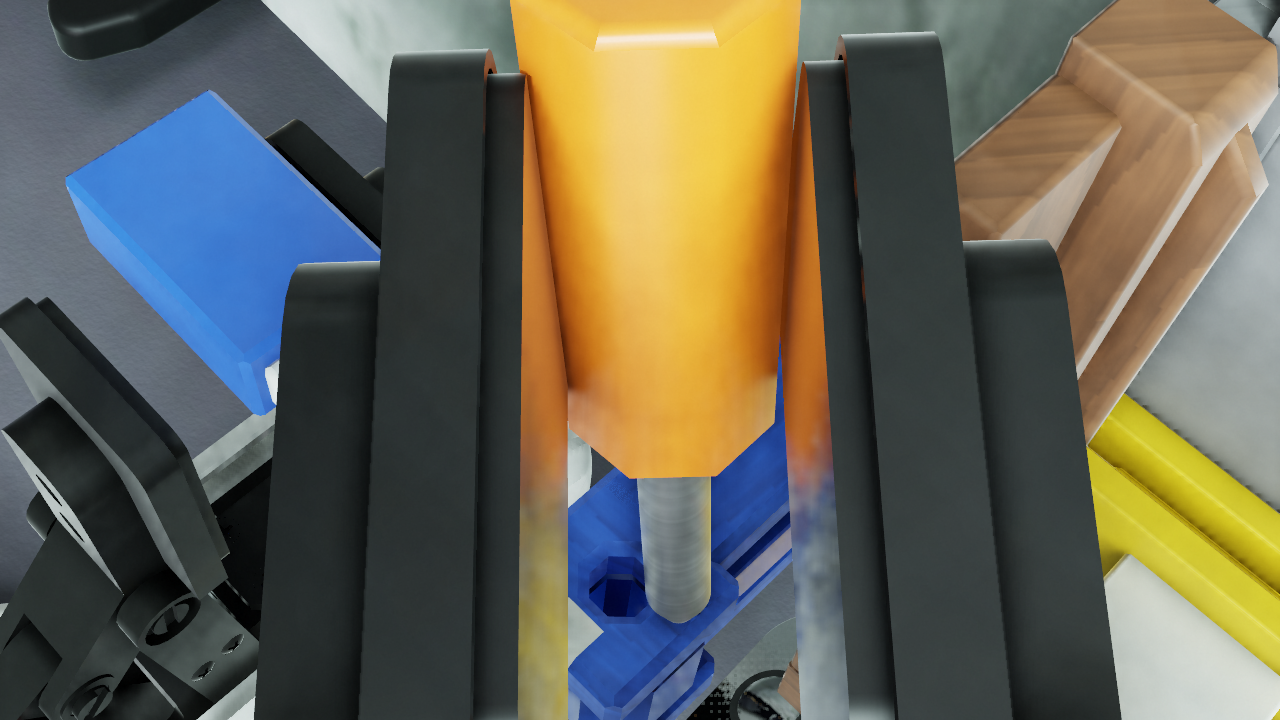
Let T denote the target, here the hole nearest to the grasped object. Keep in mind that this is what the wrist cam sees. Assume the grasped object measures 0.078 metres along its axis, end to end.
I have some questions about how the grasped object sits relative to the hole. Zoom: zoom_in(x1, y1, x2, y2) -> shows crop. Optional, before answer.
zoom_in(470, 390, 800, 720)
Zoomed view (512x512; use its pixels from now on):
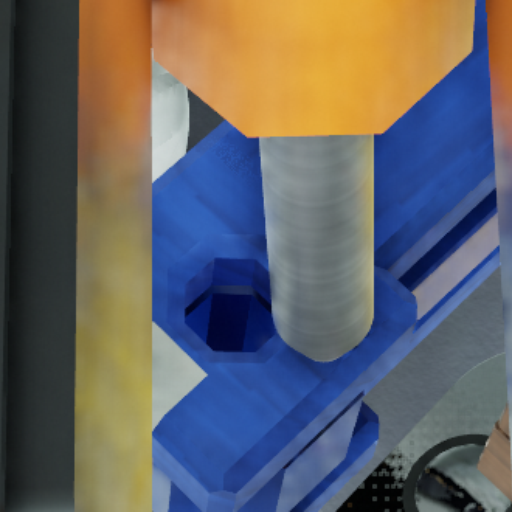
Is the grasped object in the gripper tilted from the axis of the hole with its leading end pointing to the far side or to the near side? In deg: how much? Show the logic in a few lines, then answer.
Leading end at (324, 341)
30 mm back along its center line: (314, 72)
If it were straight, that would be at (380, 119)
The difference has a component of 34.9 px to the far side
At about 17.76 px/mm, that's 34.9 / 17.76 = 2.0 mm
Its rear end leans asin(2.0 / 30) = 4° that way, so its leading end points to the near side
Answer: near side, 4 degrees
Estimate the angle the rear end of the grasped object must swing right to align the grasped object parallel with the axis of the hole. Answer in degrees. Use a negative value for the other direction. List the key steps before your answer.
Leading end at (324, 341)
30 mm back along its center line: (314, 72)
If it were straight, that would be at (380, 119)
The difference has a component of 74.3 px left
At about 20.09 px/mm, that's 74.3 / 20.09 = 3.7 mm
Its rear end leans asin(3.7 / 30) = 7° that way, so its leading end points right
Answer: 7
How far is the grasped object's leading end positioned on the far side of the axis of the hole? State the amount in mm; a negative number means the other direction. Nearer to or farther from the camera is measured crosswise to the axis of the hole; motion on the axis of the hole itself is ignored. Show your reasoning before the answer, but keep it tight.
Leading end at (324, 341), hole at (235, 297)
Gap along the axis ≈ 8.2 mm
Pushed straight in, it lands at (312, 388)
Its miss has a component of 73.0 px to the near side
Scale that way ≈ 14.67 px/mm
Offset = 73.0 / 14.67 = 5.0 mm
Answer: -5.0
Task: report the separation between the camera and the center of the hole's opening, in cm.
15.3 cm
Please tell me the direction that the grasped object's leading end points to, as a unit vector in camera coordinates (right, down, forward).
[0.04, 0.58, 0.81]
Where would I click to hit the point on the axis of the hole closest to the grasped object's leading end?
(243, 247)
